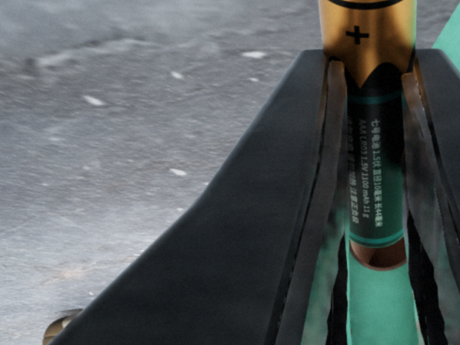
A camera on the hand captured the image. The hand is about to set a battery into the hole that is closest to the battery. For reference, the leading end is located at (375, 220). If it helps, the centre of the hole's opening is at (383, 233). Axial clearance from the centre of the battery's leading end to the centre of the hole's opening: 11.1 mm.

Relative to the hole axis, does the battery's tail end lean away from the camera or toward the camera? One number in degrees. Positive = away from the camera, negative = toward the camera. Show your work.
If it were straight, the battery would be seen about 22° from end-on
It's seen about 35° from end-on
Its tail end leans 35 - 22 = 13° away from the camera, so its leading end points toward the camera
Answer: 13
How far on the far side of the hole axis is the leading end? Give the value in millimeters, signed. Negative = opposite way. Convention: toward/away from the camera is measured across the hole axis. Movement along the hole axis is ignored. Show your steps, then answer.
Leading end at (375, 220), hole at (383, 233)
Gap along the axis ≈ 11.1 mm
Pushed straight in, it lands at (384, 245)
Its miss has a component of 11.6 px toward the camera
Scale that way ≈ 6.08 px/mm
Offset = 11.6 / 6.08 = 1.9 mm
Answer: -1.9
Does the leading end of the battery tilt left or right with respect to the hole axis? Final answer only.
left
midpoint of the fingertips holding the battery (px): (371, 103)
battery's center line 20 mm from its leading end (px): (372, 124)
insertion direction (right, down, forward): [0.13, 0.52, 0.85]
